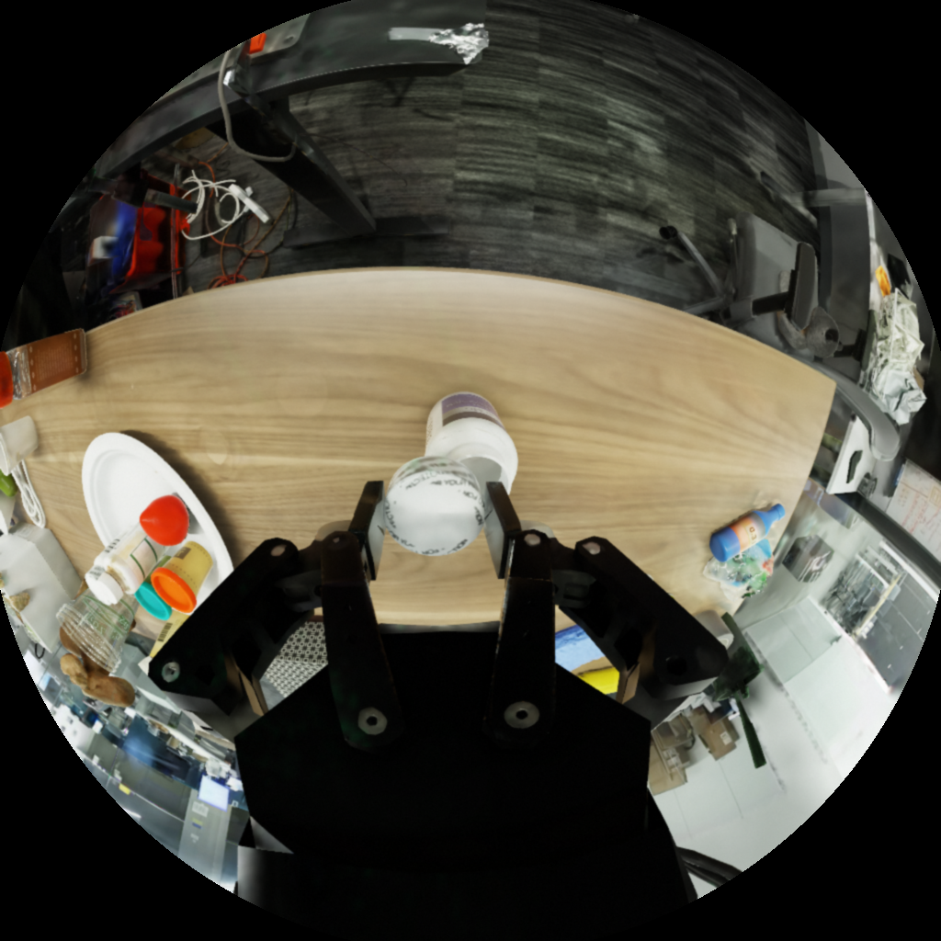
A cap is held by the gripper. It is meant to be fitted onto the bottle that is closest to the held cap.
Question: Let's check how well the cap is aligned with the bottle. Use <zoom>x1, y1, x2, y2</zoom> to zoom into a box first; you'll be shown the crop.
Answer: <zoom>250, 310, 530, 590</zoom>
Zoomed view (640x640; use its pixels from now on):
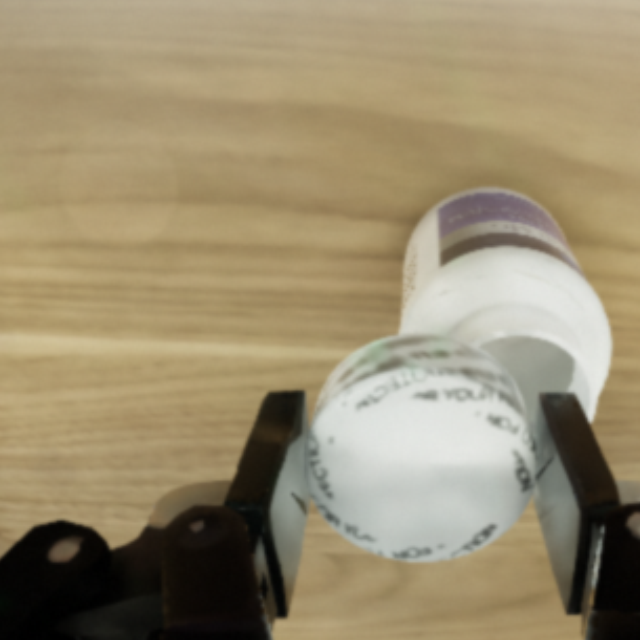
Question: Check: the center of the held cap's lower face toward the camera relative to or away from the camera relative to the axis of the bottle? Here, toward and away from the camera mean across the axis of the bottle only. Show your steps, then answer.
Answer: Leading end at (420,424), bottle at (516,403)
Gap along the axis ≈ 2.9 mm
Pushed straight on, it lands at (420,416)
Its miss has a component of 3.3 px away from the camera
Scale that way ≈ 4.59 px/mm
Offset = 3.3 / 4.59 = 0.7 mm
=> Away
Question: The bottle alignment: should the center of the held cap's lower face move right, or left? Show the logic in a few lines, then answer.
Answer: Leading end at (420,424), bottle at (516,403)
Gap along the axis ≈ 2.9 mm
Pushed straight on, it lands at (420,416)
Its miss has a component of 96.8 px left
Scale that way ≈ 5.29 px/mm
Offset = 96.8 / 5.29 = 18.3 mm
=> Right
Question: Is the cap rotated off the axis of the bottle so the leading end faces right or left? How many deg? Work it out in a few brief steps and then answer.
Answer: Leading end at (420,424)
10 mm back along its center line: (421,454)
If it were straight, that would be at (420,454)
The difference has a component of 0.5 px right
At about 5.7 px/mm, that's 0.5 / 5.7 = 0.1 mm
Its tail end leans asin(0.1 / 10) = 1° that way, so its leading end points left
=> Left, 1°
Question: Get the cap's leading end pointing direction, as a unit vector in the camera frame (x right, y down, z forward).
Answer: [-0.10, -0.45, 0.89]
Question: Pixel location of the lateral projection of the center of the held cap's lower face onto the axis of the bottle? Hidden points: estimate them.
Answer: (518,411)
